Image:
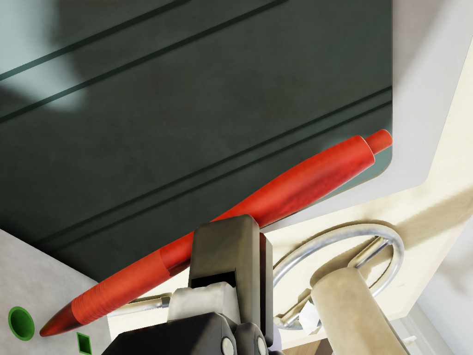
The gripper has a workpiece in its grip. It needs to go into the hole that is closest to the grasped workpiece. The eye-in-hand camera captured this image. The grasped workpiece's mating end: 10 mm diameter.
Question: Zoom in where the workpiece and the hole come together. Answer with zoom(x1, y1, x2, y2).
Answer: zoom(0, 195, 160, 355)
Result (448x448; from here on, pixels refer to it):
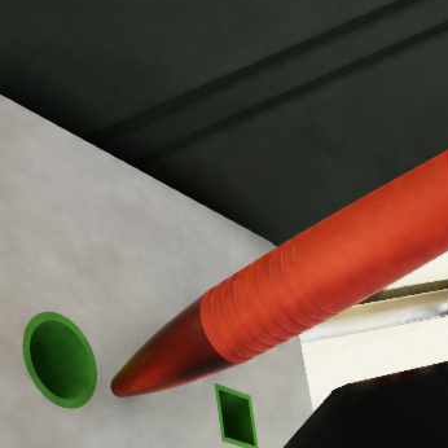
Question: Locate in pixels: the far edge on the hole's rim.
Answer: (84, 347)
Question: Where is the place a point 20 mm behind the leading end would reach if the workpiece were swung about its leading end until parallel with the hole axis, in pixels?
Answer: (247, 318)
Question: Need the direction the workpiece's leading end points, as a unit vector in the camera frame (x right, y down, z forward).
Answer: [-0.86, 0.50, 0.10]
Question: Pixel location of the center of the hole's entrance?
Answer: (61, 359)
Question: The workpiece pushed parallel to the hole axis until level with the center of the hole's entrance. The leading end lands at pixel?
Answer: (98, 398)
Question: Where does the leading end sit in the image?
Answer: (117, 388)
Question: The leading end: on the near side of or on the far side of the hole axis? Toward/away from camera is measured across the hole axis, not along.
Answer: Far side
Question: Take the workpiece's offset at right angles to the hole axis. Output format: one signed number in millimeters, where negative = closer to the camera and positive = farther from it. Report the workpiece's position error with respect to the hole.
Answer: 3.5
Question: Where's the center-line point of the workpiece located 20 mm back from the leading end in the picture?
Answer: (241, 317)
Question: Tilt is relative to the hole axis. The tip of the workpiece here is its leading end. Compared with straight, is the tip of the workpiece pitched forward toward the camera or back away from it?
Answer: The tip is pitched back away from the camera.
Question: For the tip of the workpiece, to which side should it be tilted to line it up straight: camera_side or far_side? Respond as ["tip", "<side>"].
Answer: ["tip", "camera_side"]
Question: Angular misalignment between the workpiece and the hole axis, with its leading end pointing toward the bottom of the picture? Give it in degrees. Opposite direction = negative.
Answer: 1
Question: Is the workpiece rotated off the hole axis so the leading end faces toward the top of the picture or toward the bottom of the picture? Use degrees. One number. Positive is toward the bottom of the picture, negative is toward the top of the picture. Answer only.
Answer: 1
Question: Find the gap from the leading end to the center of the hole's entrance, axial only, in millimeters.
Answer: 2.9 mm
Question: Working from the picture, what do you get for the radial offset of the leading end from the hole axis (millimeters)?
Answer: 7.7 mm
